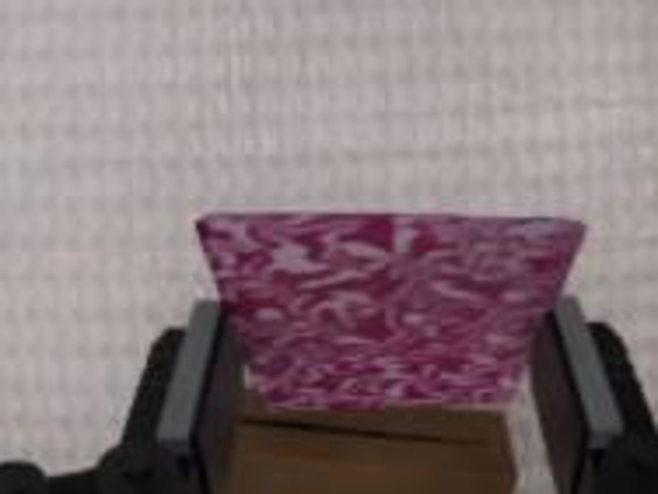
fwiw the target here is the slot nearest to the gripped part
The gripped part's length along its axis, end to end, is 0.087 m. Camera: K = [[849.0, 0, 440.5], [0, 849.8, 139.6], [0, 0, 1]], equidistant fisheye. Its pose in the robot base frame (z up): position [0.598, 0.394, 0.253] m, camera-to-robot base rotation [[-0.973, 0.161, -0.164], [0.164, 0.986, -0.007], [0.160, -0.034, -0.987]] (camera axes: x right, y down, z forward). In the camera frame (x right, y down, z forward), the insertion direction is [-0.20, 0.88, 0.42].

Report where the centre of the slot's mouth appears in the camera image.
[345, 431]
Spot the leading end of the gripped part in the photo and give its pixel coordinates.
[388, 408]
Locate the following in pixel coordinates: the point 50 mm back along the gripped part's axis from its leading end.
[389, 322]
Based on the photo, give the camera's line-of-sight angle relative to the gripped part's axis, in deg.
18°
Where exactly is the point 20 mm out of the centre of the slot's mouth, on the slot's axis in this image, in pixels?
[357, 370]
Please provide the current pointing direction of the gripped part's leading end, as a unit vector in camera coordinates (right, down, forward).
[-0.06, 0.59, 0.81]
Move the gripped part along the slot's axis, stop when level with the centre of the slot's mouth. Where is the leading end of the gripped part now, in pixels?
[381, 437]
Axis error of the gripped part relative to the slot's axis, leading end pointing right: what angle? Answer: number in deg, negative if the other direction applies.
5
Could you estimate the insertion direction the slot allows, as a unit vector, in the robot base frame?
[0.27, 0.84, -0.48]
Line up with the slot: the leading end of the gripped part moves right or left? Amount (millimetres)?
Left, 9 mm
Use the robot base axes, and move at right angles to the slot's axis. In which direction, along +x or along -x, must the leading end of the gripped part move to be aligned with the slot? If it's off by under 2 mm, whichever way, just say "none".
+x
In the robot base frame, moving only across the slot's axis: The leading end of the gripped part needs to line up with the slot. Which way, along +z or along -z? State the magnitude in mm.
-z, 1 mm
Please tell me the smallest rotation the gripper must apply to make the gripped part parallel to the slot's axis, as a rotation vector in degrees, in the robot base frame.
[25, -13, -8]
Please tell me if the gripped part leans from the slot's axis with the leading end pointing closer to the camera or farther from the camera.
Farther
